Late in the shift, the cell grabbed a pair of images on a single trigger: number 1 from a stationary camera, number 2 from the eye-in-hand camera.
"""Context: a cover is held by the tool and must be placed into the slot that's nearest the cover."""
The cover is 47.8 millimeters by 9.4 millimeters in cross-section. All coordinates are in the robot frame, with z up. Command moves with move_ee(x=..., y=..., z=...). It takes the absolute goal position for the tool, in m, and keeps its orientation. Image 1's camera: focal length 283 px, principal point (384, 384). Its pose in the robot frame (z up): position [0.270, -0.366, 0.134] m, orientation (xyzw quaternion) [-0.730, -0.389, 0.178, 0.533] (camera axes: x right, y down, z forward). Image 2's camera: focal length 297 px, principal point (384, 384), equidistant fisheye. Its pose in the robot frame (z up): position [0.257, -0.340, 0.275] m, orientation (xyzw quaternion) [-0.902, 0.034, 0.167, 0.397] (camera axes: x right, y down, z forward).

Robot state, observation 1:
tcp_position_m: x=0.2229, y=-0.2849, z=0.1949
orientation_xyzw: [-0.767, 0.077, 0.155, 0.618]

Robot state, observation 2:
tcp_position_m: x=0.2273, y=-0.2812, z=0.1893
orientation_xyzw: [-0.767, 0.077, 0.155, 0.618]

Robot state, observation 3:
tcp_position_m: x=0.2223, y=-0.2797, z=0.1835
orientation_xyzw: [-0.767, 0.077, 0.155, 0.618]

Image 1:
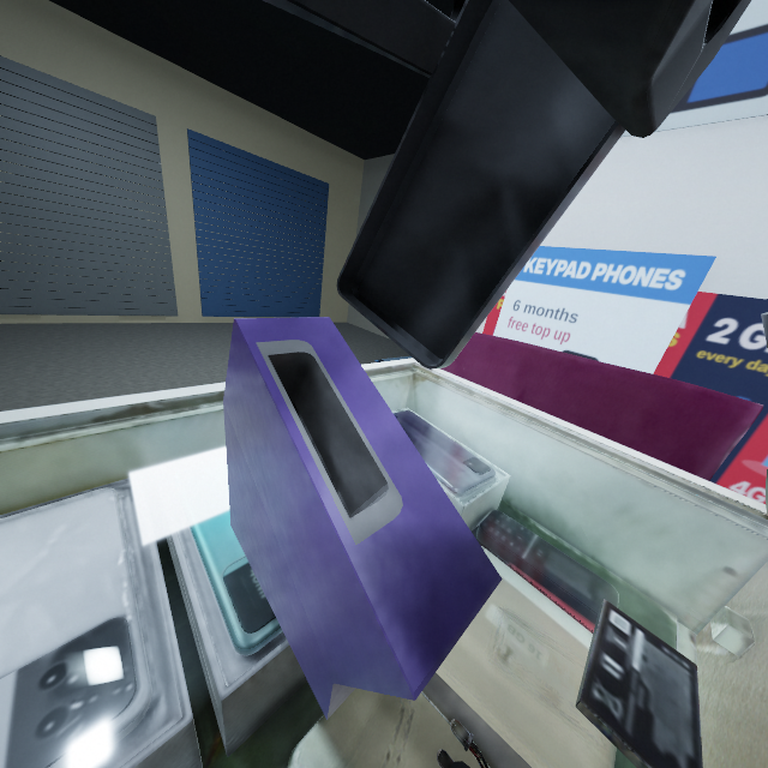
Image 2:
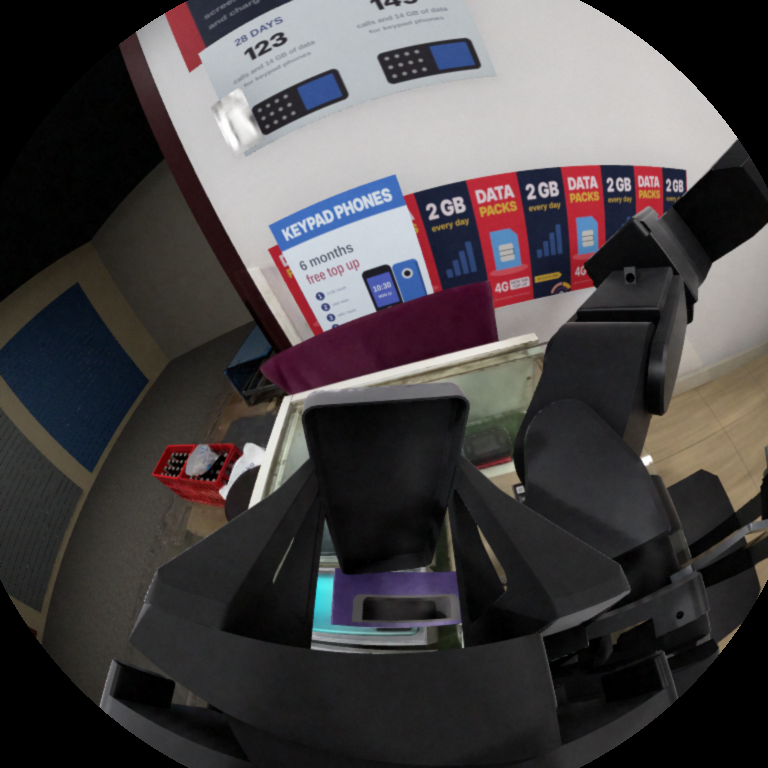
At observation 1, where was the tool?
x=0.2229, y=-0.2849, z=0.1949

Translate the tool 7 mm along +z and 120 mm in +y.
move_ee(x=0.2223, y=-0.1597, z=0.1905)

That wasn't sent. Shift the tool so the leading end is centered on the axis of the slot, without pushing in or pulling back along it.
move_ee(x=0.2380, y=-0.3033, z=0.1748)
